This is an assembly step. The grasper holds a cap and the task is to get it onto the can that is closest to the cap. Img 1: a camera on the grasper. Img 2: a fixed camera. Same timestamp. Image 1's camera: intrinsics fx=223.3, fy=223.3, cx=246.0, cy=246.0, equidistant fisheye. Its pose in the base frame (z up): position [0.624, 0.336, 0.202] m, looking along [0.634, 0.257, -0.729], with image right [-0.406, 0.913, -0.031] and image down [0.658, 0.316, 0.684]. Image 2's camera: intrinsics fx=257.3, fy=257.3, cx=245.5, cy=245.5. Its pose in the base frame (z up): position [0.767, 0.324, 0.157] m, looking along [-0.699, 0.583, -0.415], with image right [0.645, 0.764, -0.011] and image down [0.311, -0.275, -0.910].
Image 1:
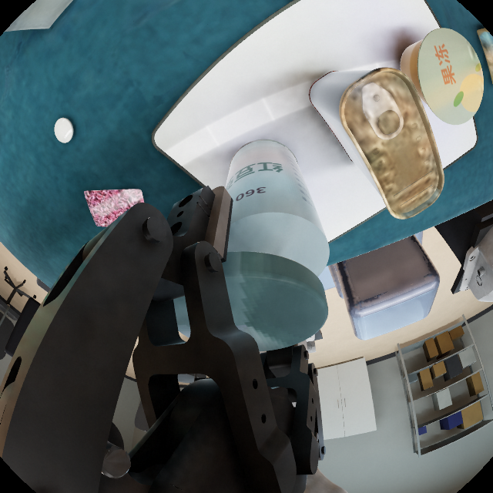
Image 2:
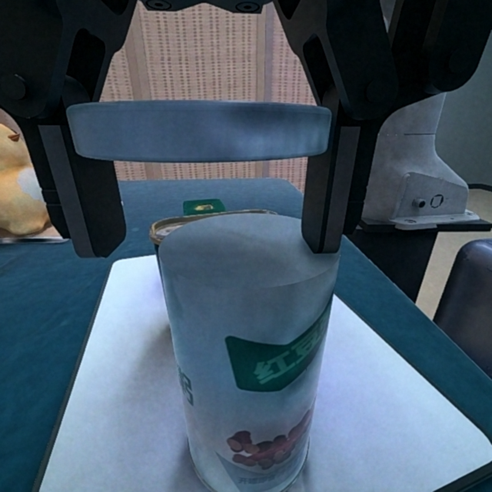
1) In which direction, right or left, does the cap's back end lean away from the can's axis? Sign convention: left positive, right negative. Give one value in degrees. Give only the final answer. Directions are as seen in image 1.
0.0
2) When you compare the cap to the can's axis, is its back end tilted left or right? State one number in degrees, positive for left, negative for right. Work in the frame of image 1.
0.0
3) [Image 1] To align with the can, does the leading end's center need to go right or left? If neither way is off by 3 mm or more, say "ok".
right
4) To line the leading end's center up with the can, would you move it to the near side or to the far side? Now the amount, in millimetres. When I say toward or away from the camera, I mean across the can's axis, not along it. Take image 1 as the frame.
far side, 8 mm
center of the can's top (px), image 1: (270, 261)
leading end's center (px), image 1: (246, 305)
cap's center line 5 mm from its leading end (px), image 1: (246, 315)
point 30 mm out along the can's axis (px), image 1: (273, 309)
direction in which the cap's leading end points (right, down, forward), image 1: [0.03, -0.69, 0.72]
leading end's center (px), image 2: (208, 149)
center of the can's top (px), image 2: (249, 239)
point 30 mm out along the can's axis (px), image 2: (248, 154)
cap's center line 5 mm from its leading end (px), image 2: (207, 130)
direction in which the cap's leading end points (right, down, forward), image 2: [0.00, 0.91, 0.42]
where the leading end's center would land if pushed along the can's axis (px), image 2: (215, 248)
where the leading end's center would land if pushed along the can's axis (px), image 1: (248, 252)
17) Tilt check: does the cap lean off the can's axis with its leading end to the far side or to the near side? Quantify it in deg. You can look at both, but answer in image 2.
far side, 0.3°
